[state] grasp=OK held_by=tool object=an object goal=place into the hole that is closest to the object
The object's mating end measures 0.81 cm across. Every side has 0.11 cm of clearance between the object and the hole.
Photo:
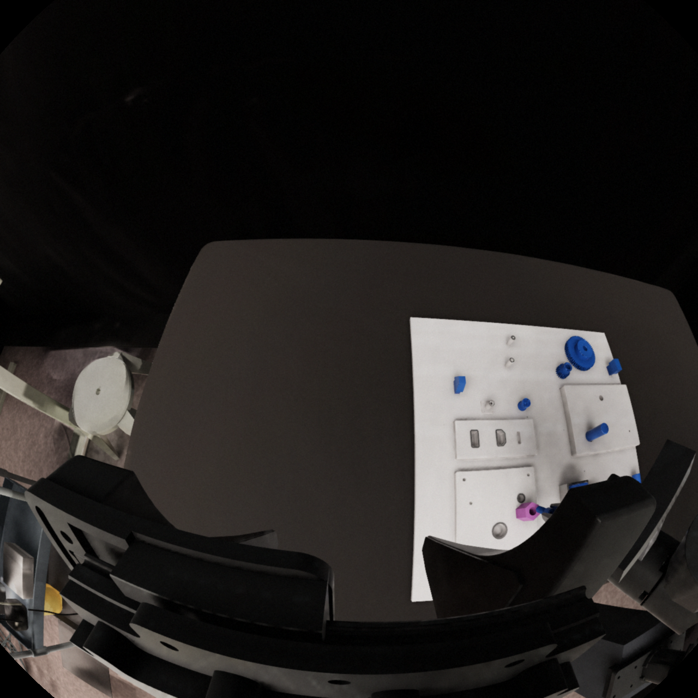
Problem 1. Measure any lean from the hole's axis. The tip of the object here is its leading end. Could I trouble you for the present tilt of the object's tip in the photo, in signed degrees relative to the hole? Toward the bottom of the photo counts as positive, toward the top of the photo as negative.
-16°
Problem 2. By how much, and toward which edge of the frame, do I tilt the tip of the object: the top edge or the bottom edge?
16° toward the bottom edge
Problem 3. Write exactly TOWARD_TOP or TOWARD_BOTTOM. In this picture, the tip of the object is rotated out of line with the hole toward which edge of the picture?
TOWARD_TOP
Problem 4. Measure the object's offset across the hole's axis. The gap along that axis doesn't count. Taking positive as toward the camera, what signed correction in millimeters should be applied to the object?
+6.4 mm
